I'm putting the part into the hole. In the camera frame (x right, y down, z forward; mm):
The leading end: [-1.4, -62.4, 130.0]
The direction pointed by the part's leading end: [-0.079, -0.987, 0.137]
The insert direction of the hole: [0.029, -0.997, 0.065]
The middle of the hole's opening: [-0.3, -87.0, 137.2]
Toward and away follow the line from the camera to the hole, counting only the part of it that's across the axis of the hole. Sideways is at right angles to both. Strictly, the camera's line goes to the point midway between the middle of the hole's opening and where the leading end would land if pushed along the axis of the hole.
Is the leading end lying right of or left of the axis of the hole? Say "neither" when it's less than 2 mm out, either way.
neither

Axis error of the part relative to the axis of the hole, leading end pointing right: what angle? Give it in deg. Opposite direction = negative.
-6

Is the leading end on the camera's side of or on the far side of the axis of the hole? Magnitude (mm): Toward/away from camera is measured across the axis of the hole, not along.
6 mm to the camera's side

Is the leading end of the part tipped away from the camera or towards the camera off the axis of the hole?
away
